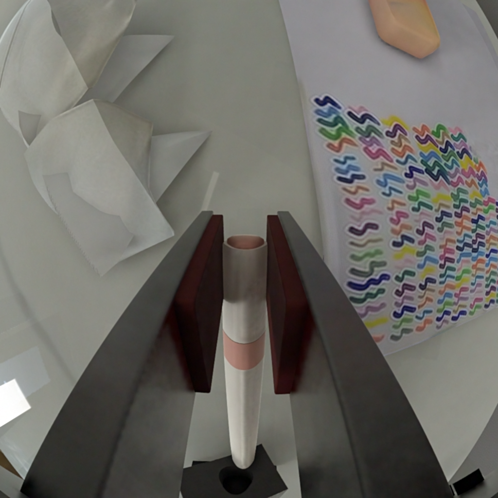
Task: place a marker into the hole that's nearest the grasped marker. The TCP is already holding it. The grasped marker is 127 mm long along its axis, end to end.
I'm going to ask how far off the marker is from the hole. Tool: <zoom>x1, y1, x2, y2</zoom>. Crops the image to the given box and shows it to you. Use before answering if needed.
<zoom>190, 378, 310, 498</zoom>
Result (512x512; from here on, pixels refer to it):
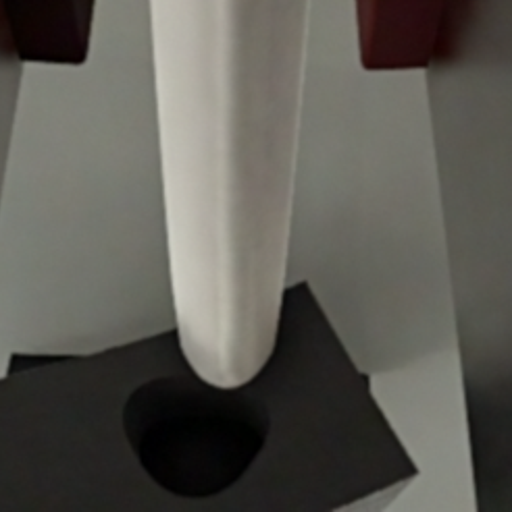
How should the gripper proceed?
Swing the marker's tail end 9.0° toward the bottom of the picture, pivoting on its leading end. Move the marker 3.9 mm to the left and 12.3 mm toward the bottom of the picture. Then guide it straight in.
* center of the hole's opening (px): [195, 431]
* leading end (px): [227, 348]
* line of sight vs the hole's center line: 11.6°
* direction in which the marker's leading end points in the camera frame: [-0.02, 0.96, 0.28]
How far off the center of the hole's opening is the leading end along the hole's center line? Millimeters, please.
Hard to tell from nearly end-on: probably 0 to 15 mm. A side view would help.
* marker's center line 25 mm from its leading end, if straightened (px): [225, 294]
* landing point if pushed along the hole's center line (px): [227, 351]
